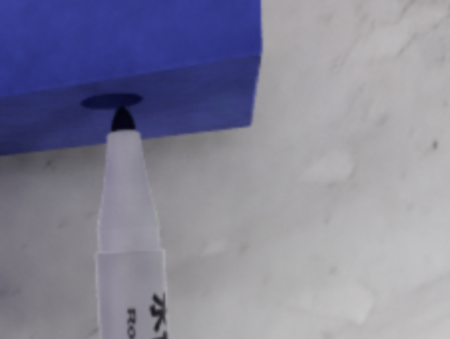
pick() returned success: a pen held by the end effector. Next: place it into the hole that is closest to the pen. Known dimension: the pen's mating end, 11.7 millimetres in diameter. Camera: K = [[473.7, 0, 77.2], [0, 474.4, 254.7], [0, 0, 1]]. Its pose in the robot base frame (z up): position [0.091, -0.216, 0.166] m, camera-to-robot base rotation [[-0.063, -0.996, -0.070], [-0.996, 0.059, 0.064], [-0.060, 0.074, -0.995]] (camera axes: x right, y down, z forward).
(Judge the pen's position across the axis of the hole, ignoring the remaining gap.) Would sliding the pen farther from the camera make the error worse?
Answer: No
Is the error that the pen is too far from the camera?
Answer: No
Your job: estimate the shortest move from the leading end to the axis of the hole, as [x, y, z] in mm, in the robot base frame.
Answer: [0.0, 1.7, -9.1]
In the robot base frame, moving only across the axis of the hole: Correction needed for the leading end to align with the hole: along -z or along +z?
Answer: -z
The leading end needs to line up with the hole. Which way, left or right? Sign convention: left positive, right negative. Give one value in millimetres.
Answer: 2.0
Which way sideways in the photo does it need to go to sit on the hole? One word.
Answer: left
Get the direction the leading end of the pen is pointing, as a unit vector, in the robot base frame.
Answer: [1.00, -0.01, -0.03]
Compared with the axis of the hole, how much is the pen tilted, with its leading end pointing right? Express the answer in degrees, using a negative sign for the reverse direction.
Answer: 0
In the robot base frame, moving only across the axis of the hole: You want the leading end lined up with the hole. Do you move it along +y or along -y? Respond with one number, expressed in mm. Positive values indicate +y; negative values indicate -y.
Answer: 1.7
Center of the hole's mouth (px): x=111, y=101
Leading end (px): x=122, y=106
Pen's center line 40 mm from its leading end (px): x=132, y=319
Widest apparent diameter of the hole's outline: 63 px
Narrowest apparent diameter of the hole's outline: 15 px
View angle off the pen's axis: 75 degrees
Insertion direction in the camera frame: [-0.06, -1.00, -0.07]
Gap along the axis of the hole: 3.2 mm
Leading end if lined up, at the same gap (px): x=112, y=117
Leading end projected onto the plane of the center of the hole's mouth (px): x=121, y=88
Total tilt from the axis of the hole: 2 degrees
